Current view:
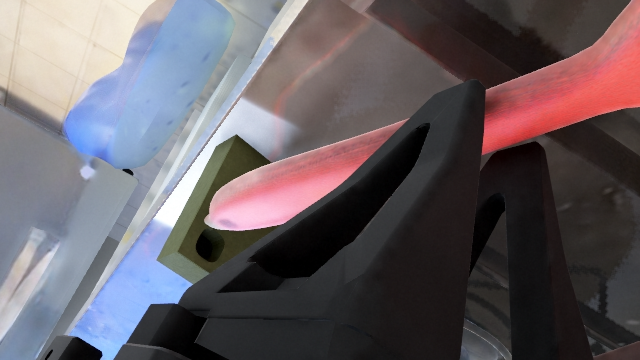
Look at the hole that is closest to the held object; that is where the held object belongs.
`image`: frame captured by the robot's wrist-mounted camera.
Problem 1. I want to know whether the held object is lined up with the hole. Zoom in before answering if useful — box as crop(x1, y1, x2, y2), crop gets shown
crop(120, 160, 260, 300)
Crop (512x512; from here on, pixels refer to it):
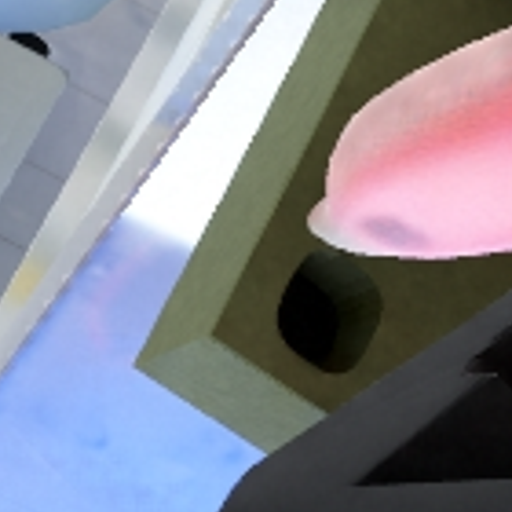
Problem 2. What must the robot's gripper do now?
Swing the held object's back end 2° toward the top of the picture and 7° to the far side, pivoting on its leading end. Shift the held object 10.3 mm toward the bottom of the picture and 2.5 mm to the far side. Then slide it straight in.
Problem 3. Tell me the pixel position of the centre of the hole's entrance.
(330, 311)
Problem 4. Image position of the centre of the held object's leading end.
(325, 221)
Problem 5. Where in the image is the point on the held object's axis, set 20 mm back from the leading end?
(405, 192)
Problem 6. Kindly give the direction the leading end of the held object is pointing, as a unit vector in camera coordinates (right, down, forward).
[-0.58, 0.21, 0.79]
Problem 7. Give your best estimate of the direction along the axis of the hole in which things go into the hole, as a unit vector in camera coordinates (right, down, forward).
[-0.65, 0.28, 0.71]
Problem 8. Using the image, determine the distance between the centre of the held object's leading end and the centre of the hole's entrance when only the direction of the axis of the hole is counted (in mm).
9.9 mm
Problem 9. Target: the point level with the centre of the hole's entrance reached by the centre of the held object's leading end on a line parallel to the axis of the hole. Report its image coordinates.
(282, 240)
